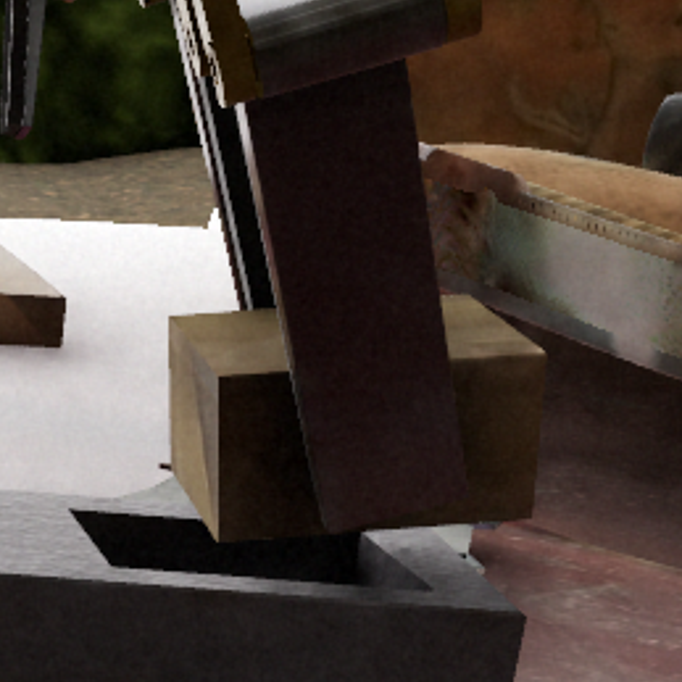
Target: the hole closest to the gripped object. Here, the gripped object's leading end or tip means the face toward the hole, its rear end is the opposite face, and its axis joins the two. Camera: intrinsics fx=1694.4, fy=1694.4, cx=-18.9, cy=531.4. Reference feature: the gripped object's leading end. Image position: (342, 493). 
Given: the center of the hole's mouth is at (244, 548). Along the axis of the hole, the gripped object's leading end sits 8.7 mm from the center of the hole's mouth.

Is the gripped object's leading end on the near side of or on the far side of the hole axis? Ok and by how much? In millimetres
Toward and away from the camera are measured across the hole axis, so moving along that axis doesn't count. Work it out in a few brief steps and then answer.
Leading end at (342, 493), hole at (244, 548)
Gap along the axis ≈ 8.7 mm
Pushed straight in, it lands at (334, 543)
Its miss has a component of 18.9 px to the far side
Scale that way ≈ 1.62 px/mm
Offset = 18.9 / 1.62 = 11.7 mm
Answer: far side, 11.7 mm
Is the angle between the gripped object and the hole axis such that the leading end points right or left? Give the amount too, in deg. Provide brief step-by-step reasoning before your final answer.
Leading end at (342, 493)
10 mm back along its center line: (344, 438)
If it were straight, that would be at (352, 435)
The difference has a component of 7.3 px left
At about 6.2 px/mm, that's 7.3 / 6.2 = 1.2 mm
Its rear end leans asin(1.2 / 10) = 7° that way, so its leading end points right
Answer: right, 7°
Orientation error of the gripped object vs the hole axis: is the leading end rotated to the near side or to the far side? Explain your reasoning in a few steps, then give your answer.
Leading end at (342, 493)
10 mm back along its center line: (344, 438)
If it were straight, that would be at (352, 435)
The difference has a component of 2.5 px to the near side
At about 1.24 px/mm, that's 2.5 / 1.24 = 2.0 mm
Its rear end leans asin(2.0 / 10) = 12° that way, so its leading end points to the far side
Answer: far side
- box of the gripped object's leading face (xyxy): [170, 449, 532, 542]
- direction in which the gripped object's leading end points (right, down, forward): [0.06, 0.90, 0.44]
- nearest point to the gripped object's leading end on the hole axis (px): (251, 497)
